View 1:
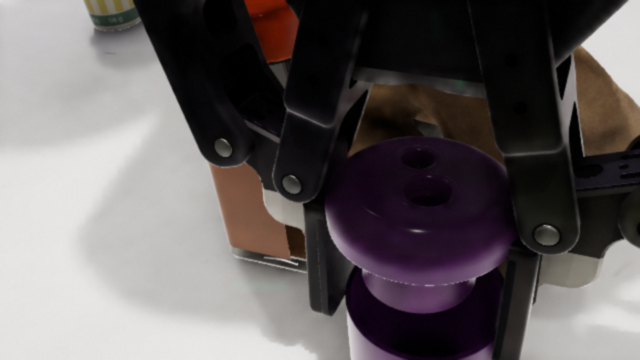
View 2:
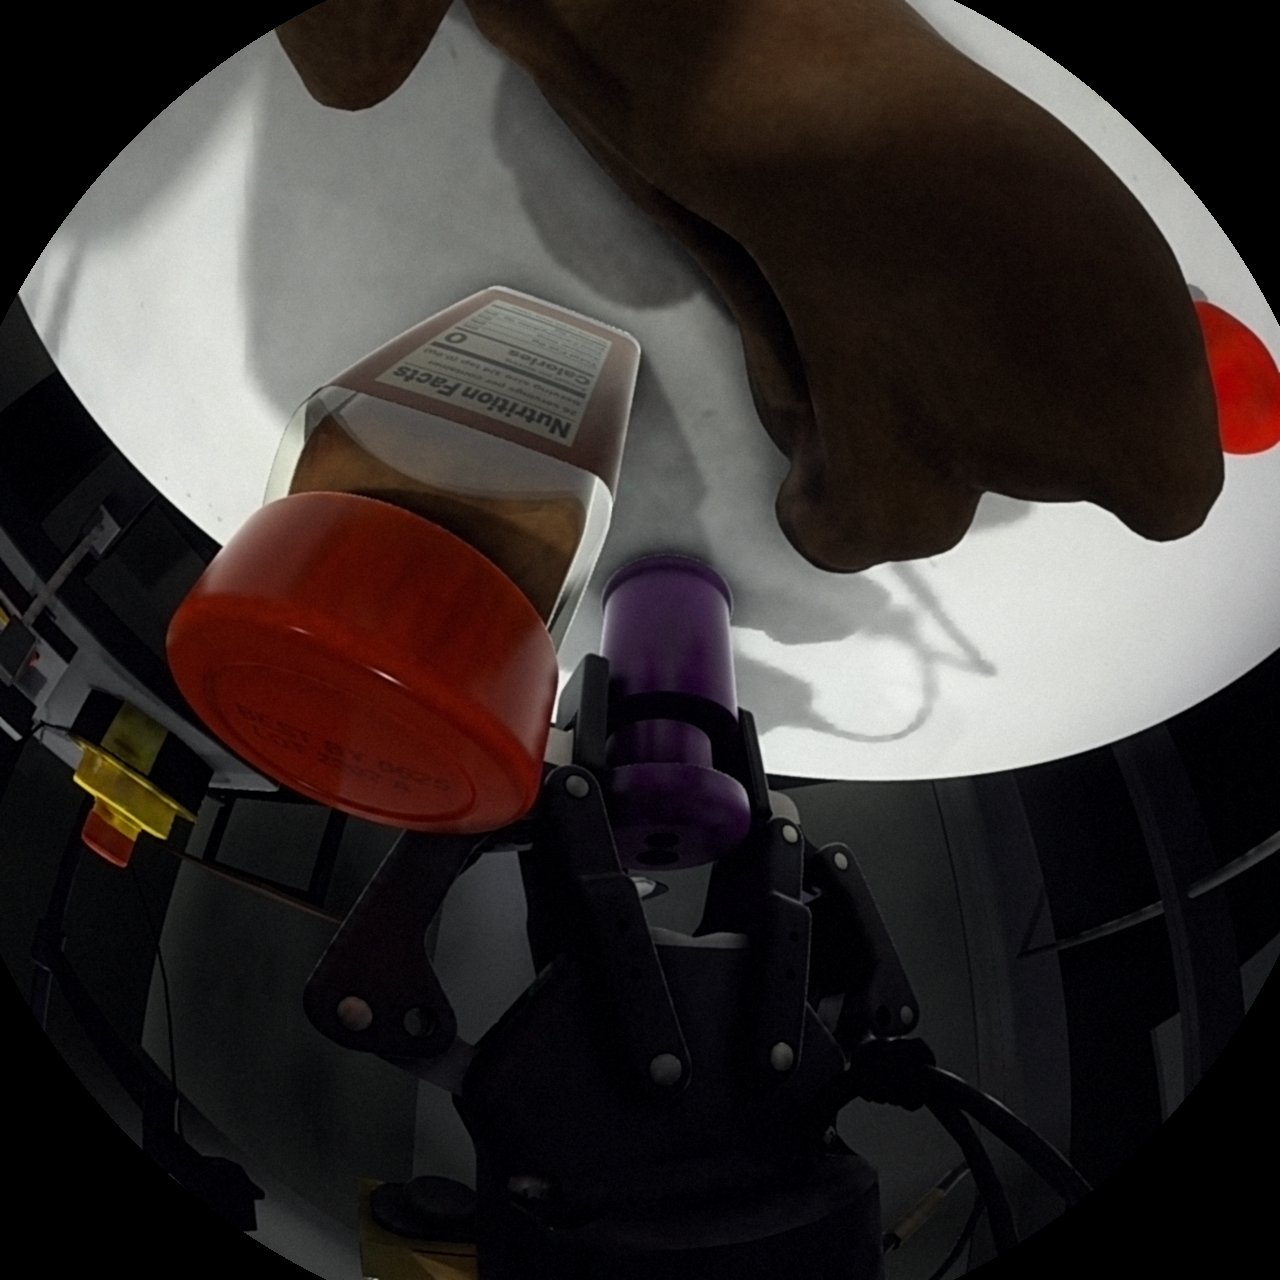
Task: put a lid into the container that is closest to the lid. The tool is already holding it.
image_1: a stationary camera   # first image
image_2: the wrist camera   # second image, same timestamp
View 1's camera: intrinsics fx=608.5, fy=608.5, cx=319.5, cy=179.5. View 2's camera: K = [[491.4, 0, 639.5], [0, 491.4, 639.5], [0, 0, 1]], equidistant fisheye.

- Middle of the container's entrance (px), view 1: (426, 292)
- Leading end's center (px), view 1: (418, 270)
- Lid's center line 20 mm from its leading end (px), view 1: (421, 210)
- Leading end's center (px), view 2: (658, 749)
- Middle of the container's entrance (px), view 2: (664, 733)
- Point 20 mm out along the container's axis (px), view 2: (663, 797)
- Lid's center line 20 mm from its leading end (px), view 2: (659, 814)
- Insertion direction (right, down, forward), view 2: [0.05, -0.75, 0.66]
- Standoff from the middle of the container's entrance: 6.3 mm
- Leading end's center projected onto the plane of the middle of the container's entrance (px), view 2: (658, 729)
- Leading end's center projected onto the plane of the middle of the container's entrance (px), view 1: (417, 286)
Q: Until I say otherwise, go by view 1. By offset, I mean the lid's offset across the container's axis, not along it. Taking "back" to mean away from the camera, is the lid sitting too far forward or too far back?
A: too far back
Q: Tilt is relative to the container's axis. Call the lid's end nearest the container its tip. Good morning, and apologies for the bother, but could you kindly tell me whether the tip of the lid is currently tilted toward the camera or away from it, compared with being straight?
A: Toward
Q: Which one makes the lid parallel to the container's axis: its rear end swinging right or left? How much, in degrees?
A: Left, 1.3°
